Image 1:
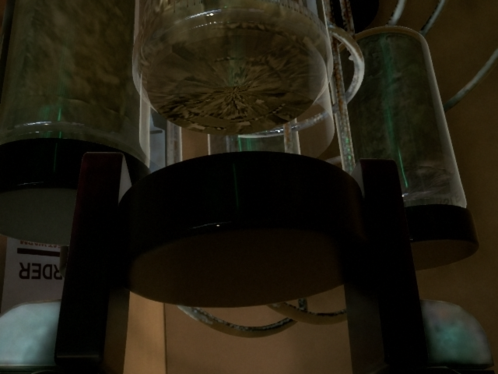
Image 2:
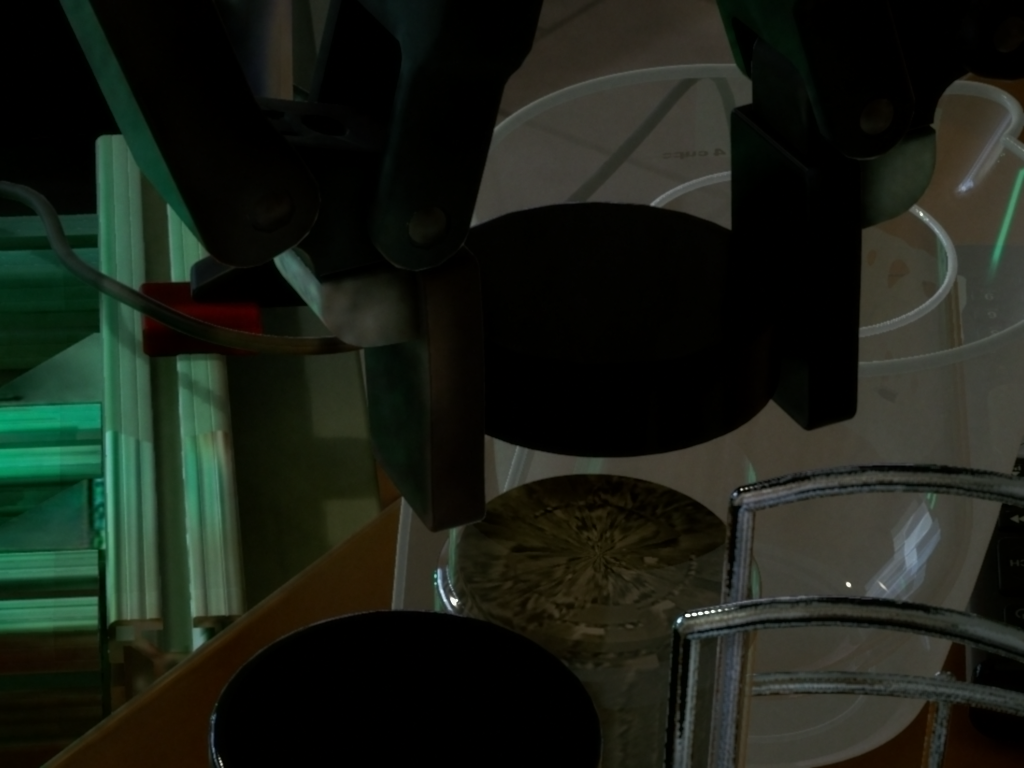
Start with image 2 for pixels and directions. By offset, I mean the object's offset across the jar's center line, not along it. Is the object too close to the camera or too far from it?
Too far
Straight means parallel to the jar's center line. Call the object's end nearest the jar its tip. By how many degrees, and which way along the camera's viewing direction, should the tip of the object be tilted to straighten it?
3° away from the camera
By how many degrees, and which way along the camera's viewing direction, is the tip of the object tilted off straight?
3° toward the camera
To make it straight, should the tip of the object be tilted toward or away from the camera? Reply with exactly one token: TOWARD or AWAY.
AWAY
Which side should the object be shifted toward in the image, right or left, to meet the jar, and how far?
Right, 1.3 mm
